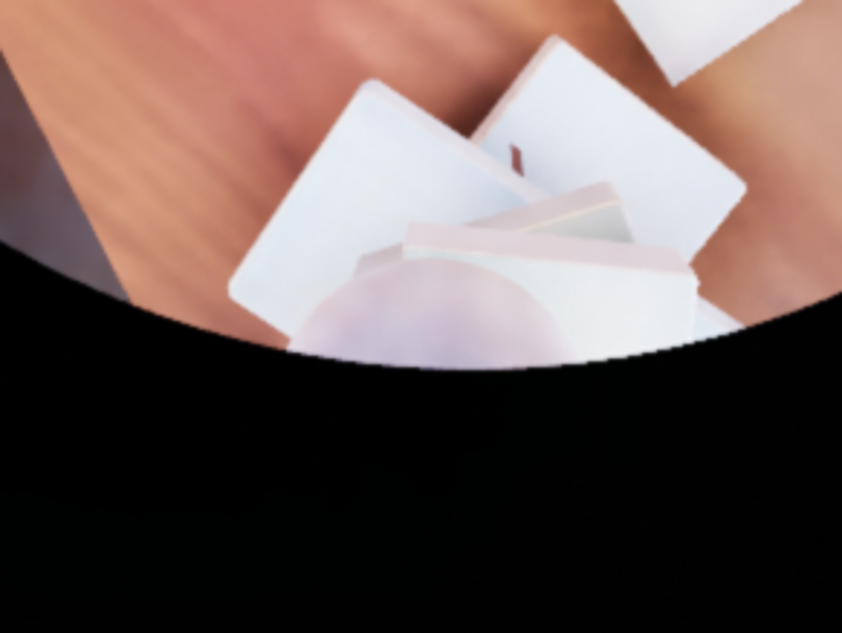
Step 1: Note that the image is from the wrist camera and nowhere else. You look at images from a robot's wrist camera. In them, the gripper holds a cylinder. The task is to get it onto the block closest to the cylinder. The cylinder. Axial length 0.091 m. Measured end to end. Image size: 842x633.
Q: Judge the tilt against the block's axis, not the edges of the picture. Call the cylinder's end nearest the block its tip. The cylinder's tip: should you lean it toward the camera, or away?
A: toward

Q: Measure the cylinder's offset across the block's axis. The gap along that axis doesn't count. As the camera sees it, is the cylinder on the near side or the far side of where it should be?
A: the near side

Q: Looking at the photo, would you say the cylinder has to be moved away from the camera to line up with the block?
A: Yes

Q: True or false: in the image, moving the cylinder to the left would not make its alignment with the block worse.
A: False

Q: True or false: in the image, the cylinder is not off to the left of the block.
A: False
